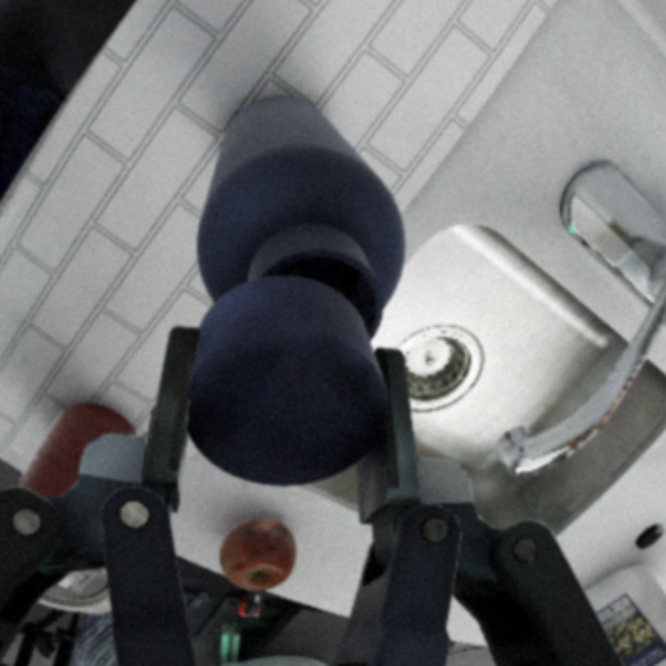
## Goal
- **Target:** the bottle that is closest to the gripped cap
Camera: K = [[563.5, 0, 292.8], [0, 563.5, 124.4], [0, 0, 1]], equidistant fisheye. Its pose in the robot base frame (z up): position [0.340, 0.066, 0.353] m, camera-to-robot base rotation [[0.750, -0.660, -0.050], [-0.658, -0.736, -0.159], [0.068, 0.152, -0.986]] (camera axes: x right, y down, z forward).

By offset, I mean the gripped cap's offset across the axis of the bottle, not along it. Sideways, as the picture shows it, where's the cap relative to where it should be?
Too far left

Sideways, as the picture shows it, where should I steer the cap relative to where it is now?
Further right
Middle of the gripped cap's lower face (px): (281,350)

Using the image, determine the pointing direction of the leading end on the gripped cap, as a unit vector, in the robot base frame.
[0.02, 0.00, -1.00]

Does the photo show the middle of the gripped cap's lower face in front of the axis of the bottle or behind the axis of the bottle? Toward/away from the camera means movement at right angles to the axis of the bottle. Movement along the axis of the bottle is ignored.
Behind

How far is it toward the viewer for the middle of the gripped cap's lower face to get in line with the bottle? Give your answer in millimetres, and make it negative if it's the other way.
1.8

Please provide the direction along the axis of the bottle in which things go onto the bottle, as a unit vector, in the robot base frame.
[0.00, 0.00, -1.00]
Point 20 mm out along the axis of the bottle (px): (325,352)
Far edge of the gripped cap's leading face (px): (294,415)

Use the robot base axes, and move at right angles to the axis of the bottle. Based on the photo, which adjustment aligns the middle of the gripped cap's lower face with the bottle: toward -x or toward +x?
+x
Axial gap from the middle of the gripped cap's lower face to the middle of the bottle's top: 13.3 mm
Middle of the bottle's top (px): (316,313)
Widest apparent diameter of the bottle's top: 137 px
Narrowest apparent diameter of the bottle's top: 118 px
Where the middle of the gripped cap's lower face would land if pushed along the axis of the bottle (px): (279,324)
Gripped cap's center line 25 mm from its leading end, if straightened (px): (288,411)
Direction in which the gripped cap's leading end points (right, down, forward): [-0.05, -0.17, 0.98]

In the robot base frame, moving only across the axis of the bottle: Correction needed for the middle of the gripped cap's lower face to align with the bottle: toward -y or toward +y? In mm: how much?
-y, 4.1 mm

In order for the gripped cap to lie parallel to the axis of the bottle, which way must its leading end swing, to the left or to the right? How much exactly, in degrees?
Left, 1 degree
